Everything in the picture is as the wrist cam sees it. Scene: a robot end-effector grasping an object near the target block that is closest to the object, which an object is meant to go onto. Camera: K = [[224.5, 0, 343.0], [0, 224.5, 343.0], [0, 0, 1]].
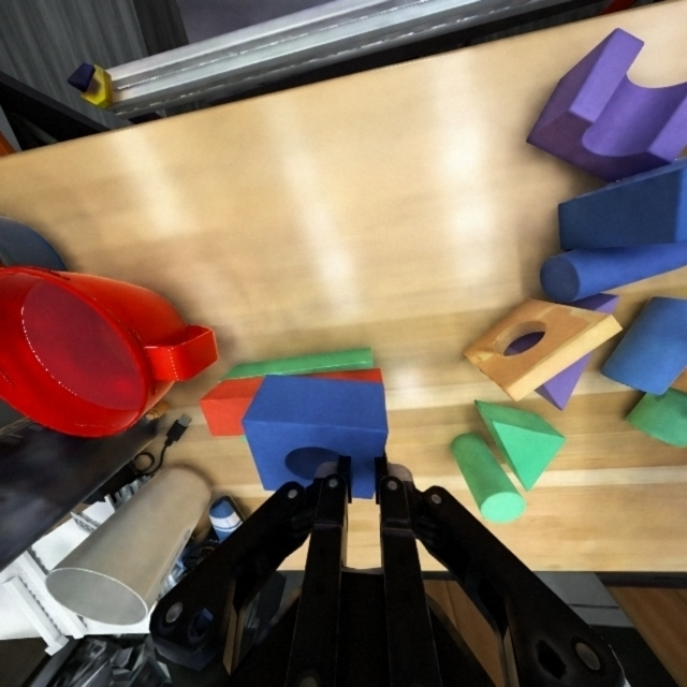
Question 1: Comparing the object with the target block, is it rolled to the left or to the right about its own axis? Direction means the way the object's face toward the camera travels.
Right
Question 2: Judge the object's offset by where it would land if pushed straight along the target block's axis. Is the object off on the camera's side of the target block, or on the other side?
the camera's side
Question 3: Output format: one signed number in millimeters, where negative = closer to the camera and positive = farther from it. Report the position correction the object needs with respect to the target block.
19.0
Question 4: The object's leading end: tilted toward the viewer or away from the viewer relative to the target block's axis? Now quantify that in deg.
Toward, 12.9 degrees
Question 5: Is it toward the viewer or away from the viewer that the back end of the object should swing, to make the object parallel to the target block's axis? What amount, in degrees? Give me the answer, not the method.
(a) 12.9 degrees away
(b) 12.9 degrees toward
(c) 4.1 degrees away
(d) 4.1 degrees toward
b
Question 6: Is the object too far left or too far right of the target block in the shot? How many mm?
Right, 23.8 mm
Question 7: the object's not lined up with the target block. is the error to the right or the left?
to the right
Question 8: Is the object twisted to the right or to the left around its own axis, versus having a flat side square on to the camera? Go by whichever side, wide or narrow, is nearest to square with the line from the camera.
Left
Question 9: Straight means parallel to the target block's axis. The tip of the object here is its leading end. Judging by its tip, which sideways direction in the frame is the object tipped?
Left
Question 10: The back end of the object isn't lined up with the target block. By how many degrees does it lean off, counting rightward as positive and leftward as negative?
+4.3°
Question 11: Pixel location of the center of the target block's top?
(291, 415)
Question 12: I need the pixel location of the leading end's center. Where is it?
(324, 415)
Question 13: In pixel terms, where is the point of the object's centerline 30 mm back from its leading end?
(318, 455)
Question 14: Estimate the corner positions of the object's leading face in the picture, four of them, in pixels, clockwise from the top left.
(265, 373), (383, 381), (371, 448), (279, 441)
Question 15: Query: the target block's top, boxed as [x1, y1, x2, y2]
[197, 389, 387, 438]
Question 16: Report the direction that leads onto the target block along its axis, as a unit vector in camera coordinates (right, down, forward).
[0.06, -0.34, 0.94]
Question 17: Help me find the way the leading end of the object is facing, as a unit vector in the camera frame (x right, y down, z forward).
[0.06, -0.55, 0.83]
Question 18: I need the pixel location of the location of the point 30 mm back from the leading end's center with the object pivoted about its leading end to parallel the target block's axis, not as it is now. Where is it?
(317, 447)
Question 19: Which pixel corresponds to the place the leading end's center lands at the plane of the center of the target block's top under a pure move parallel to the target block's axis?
(326, 406)
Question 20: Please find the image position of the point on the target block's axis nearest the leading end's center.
(287, 425)
